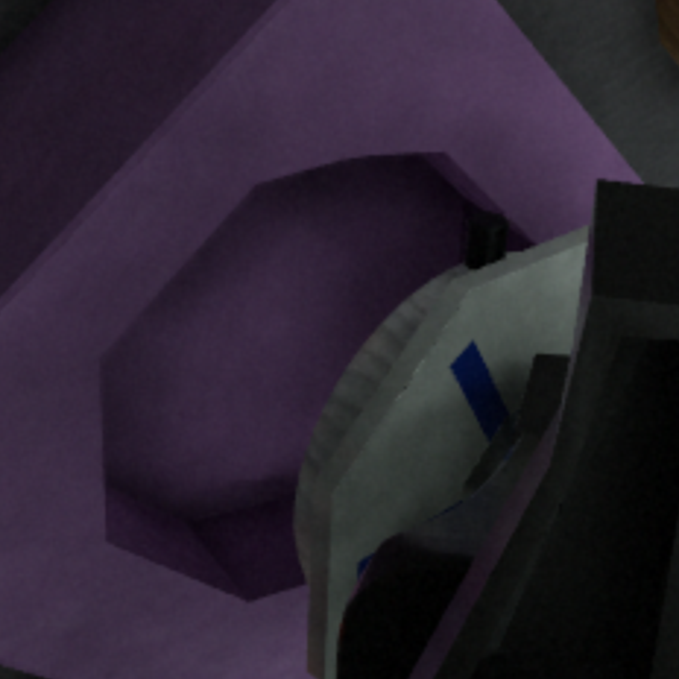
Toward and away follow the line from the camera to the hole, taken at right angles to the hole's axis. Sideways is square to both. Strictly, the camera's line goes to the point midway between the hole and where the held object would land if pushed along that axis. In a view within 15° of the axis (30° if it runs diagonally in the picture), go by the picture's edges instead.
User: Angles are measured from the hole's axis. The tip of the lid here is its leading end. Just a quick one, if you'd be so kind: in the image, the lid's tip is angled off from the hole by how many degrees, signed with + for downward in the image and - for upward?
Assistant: +9°

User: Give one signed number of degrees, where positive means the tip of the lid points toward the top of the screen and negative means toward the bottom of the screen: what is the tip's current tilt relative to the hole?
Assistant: -9

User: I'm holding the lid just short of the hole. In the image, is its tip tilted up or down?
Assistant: Down

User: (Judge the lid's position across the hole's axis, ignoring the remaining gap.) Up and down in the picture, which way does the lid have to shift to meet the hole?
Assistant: Down

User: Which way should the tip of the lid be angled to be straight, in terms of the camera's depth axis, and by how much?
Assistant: Away from the camera, 7°

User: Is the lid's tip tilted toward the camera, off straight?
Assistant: Yes.

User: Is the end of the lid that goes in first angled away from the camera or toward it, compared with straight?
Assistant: toward

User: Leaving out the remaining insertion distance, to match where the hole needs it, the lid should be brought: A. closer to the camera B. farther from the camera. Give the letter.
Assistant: A

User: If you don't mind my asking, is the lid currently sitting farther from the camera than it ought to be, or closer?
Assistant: farther
